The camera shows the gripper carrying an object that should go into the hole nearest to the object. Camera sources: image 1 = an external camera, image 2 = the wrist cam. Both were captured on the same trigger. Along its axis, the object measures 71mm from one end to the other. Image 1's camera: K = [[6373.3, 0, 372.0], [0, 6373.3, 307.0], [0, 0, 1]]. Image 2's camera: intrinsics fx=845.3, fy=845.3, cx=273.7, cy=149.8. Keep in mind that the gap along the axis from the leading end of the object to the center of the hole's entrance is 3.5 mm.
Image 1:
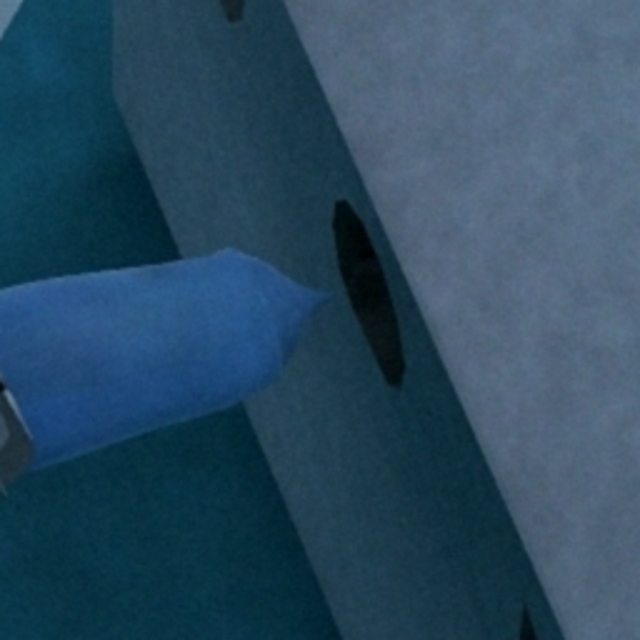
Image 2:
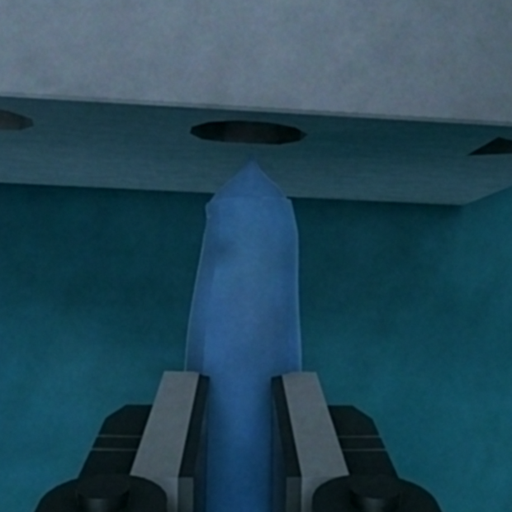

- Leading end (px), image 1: [336, 294]
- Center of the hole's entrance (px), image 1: [368, 295]
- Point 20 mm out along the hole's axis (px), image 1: [168, 356]
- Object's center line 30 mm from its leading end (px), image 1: [32, 375]
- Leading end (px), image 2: [251, 151]
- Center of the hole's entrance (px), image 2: [248, 133]
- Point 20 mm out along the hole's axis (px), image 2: [243, 257]
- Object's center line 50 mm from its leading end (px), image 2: [237, 488]
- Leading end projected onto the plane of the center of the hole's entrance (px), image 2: [252, 130]
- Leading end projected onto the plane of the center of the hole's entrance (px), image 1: [371, 283]
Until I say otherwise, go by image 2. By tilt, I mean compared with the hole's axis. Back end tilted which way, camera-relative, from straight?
Toward the camera.
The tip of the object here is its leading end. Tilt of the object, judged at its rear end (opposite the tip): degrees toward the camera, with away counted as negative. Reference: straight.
3°
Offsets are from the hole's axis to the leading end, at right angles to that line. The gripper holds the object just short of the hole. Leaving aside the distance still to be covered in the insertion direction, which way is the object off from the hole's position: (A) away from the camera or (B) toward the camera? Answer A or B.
B
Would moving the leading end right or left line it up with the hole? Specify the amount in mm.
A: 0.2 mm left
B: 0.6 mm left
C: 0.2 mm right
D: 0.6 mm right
B
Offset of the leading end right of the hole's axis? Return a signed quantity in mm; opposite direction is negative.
0.6
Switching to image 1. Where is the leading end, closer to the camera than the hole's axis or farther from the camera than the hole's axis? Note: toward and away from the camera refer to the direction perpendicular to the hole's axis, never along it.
Closer
